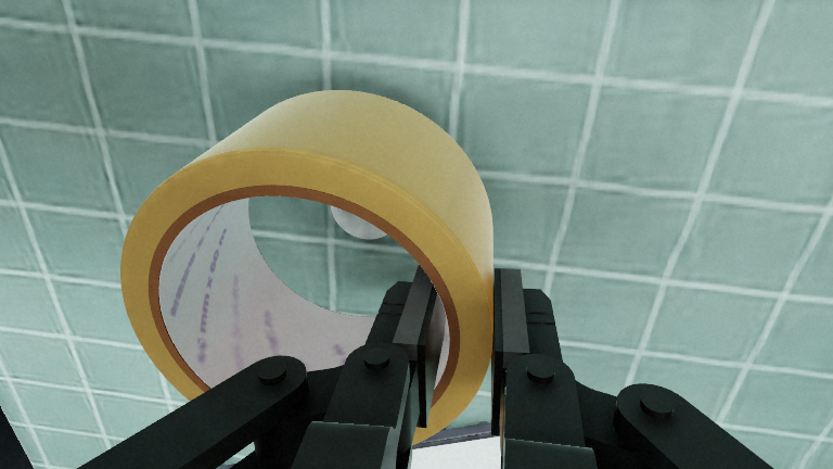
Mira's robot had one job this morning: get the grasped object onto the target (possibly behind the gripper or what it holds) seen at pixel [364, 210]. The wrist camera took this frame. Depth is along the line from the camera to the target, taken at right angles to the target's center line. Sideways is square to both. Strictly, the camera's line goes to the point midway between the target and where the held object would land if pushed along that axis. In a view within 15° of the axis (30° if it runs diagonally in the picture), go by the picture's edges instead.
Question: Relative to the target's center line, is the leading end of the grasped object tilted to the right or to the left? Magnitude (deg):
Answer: Right, 1°

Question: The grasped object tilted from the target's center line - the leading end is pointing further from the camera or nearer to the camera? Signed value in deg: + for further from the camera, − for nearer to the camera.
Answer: 0

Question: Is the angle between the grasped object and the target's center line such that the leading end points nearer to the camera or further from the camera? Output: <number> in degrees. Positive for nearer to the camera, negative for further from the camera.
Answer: 0

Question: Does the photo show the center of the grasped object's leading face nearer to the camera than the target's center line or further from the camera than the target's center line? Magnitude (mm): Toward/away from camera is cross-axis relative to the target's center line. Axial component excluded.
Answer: Nearer, 7 mm

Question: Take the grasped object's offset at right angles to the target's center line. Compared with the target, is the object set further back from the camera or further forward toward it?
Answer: Further forward
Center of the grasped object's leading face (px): x=353, y=229
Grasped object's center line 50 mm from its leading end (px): x=306, y=321
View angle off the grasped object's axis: 32°
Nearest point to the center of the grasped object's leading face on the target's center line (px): x=348, y=246
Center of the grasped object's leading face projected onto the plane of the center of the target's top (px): x=369, y=195
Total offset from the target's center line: 7 mm
